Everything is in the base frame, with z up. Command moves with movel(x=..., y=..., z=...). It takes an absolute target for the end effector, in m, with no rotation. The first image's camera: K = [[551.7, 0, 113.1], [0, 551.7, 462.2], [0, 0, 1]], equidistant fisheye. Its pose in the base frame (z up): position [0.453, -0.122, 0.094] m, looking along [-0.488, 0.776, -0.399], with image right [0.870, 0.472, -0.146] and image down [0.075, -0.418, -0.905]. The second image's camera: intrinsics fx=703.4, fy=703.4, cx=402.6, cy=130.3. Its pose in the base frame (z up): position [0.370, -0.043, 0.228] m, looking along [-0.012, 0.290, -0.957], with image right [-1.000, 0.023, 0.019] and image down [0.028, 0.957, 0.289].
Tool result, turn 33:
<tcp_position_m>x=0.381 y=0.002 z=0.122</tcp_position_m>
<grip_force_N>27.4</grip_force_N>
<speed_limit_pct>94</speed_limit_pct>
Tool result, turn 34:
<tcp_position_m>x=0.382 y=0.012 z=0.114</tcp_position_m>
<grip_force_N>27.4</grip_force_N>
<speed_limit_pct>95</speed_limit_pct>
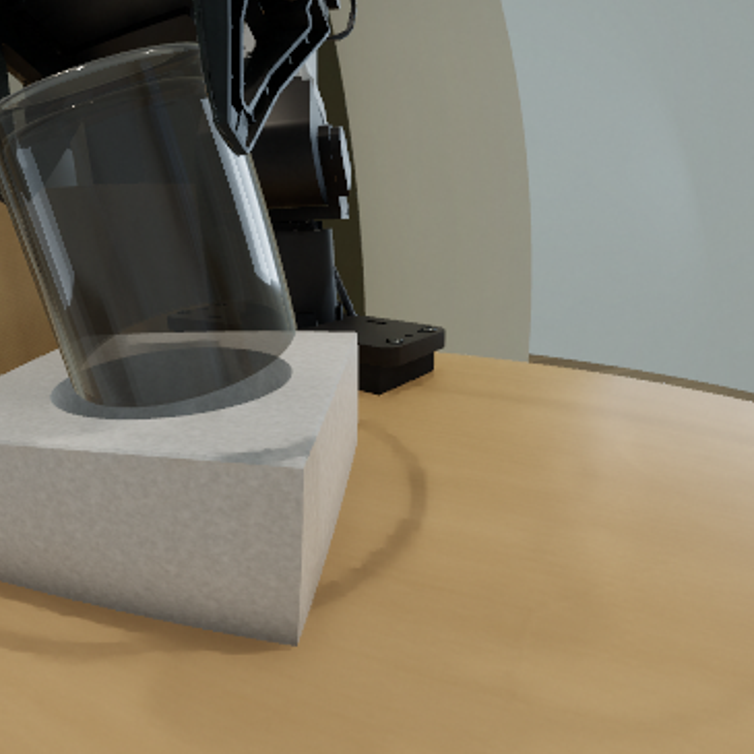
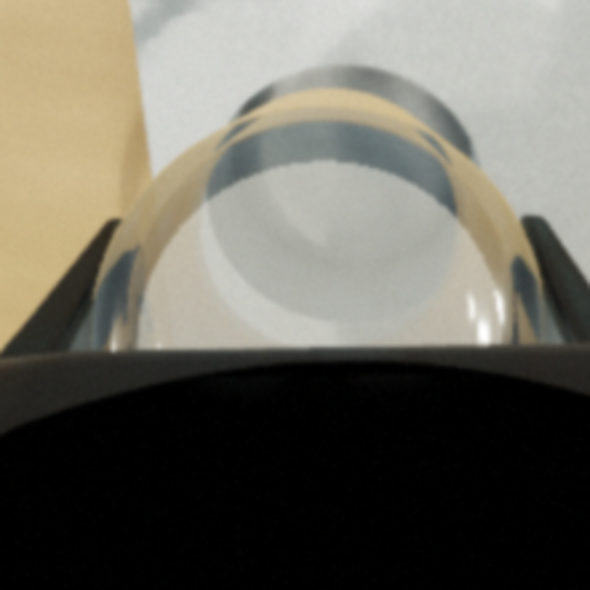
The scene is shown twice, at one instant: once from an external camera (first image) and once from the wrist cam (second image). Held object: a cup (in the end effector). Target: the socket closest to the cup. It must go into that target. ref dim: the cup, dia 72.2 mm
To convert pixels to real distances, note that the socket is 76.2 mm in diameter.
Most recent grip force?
27.4 N

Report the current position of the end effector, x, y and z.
x=0.382 y=0.012 z=0.114
